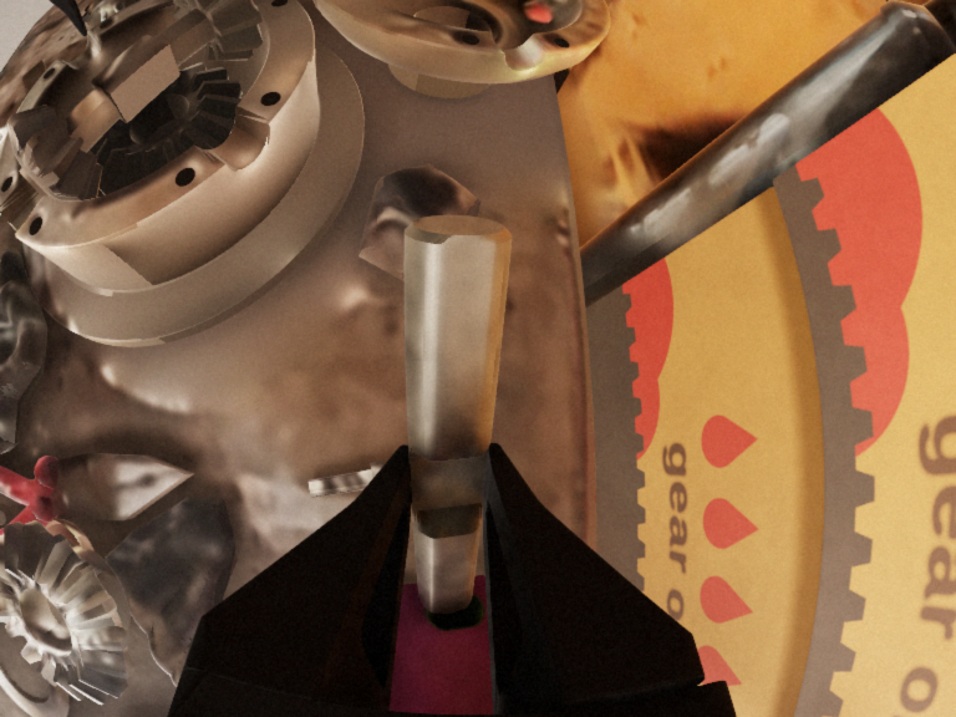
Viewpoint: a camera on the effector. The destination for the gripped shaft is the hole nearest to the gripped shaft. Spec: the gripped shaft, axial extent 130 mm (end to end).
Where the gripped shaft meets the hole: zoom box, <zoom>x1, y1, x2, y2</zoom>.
<zoom>310, 410, 580, 680</zoom>
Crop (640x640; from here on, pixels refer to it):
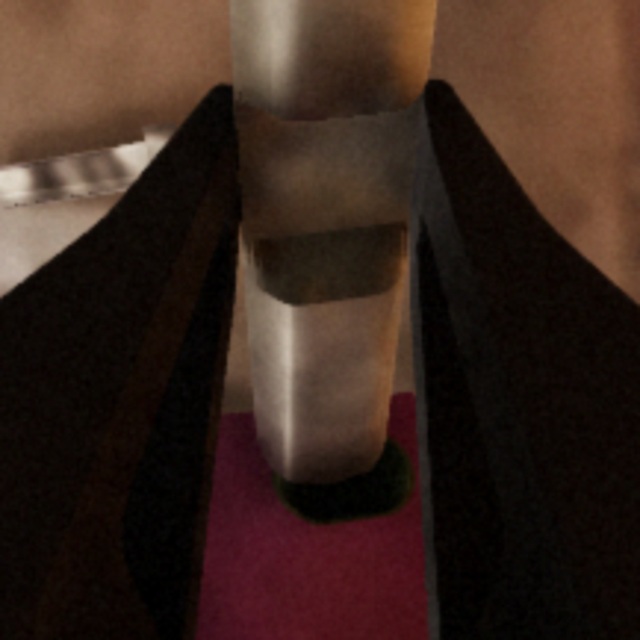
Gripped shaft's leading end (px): [320, 437]
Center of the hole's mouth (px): [343, 474]
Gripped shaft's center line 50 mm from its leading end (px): [325, 246]
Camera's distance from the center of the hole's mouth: 16.7 cm
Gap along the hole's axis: 3.5 mm
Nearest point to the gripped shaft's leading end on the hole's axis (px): [344, 461]
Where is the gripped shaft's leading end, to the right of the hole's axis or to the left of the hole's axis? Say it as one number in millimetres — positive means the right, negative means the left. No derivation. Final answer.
-3.7
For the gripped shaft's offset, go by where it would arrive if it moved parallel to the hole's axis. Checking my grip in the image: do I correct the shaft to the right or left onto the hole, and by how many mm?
Right, 3.7 mm
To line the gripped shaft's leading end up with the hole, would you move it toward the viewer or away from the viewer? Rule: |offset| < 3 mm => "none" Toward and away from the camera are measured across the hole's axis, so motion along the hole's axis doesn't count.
Toward
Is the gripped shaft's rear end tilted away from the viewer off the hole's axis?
No
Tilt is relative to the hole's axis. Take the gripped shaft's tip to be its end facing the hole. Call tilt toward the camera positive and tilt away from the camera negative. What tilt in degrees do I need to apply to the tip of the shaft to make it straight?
+12°
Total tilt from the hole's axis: 12 deg
